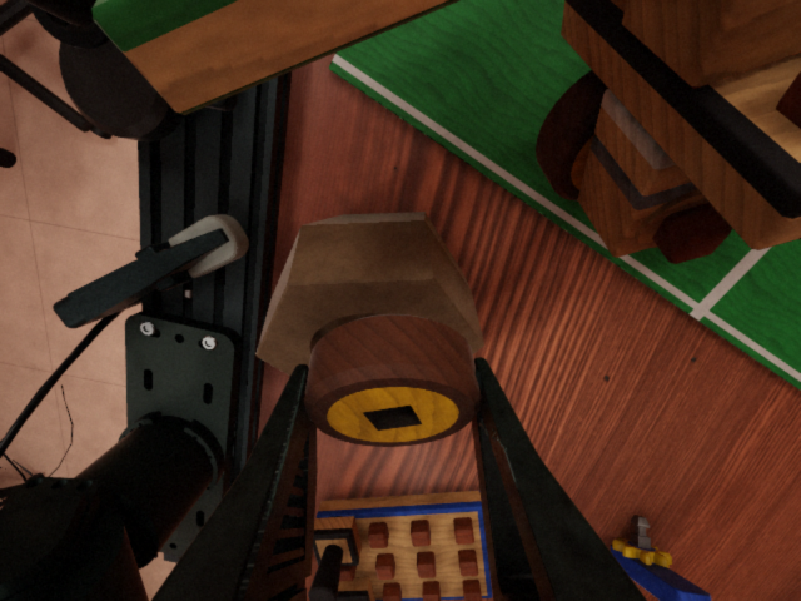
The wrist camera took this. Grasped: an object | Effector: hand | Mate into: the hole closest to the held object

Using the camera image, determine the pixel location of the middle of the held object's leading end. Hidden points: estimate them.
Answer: [392, 359]
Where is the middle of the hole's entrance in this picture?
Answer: [370, 351]
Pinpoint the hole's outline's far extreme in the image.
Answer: [371, 381]
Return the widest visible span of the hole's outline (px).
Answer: 120
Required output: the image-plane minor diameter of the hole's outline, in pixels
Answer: 67
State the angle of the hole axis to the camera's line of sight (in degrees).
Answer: 56.3
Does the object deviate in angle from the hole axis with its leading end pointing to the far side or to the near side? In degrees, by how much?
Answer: 0.3 degrees to the near side
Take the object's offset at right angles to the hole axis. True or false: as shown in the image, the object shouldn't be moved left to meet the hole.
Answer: False
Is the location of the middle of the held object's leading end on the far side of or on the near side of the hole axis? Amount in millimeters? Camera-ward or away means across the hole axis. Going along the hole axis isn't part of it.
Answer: 32.0 mm to the near side
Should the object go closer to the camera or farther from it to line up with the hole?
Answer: Farther
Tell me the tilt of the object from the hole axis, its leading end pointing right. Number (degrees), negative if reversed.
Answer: 0.6
